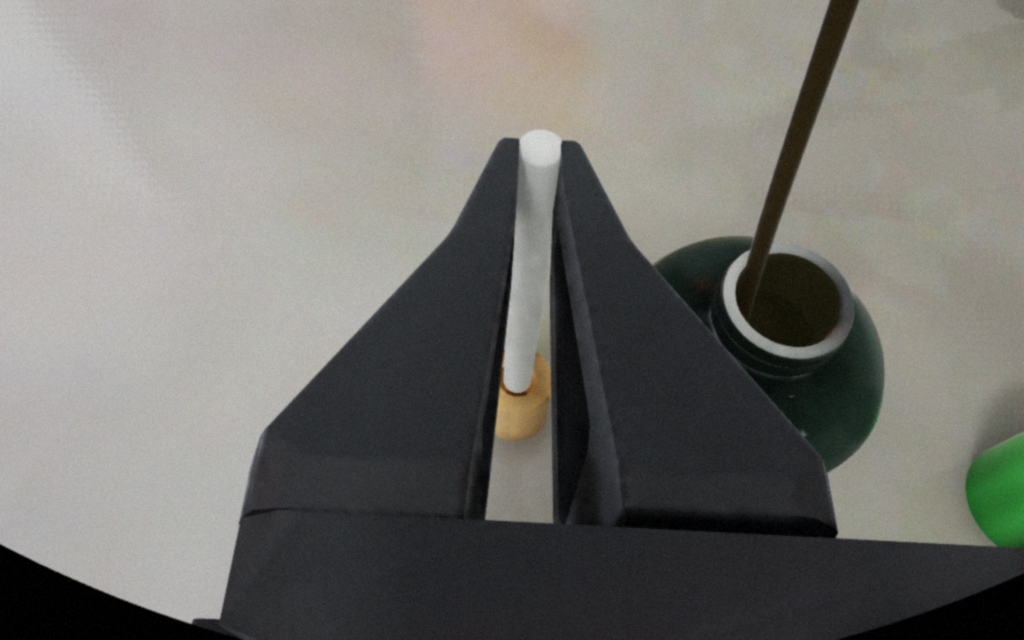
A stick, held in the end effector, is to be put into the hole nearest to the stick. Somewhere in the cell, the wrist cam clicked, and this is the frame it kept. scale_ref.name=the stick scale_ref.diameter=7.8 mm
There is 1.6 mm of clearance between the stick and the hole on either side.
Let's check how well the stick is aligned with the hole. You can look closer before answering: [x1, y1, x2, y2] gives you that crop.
[450, 320, 560, 430]
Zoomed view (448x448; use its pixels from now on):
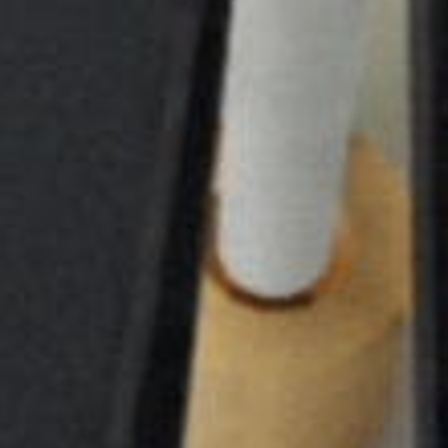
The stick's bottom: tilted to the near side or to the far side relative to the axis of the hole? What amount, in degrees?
0°
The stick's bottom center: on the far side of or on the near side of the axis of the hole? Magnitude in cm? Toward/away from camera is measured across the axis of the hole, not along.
0.18 cm to the near side
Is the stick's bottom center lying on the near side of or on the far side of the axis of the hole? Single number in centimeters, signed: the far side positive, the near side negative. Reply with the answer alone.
-0.18
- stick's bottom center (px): (273, 248)
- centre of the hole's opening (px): (275, 238)
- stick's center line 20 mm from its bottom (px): (285, 133)
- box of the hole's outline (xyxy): [197, 167, 352, 311]
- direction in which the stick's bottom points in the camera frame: [-0.03, 0.44, 0.90]
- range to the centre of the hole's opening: 22.2 cm
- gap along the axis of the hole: 0.27 cm
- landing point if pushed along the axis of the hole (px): (272, 262)
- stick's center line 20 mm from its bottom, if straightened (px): (282, 132)
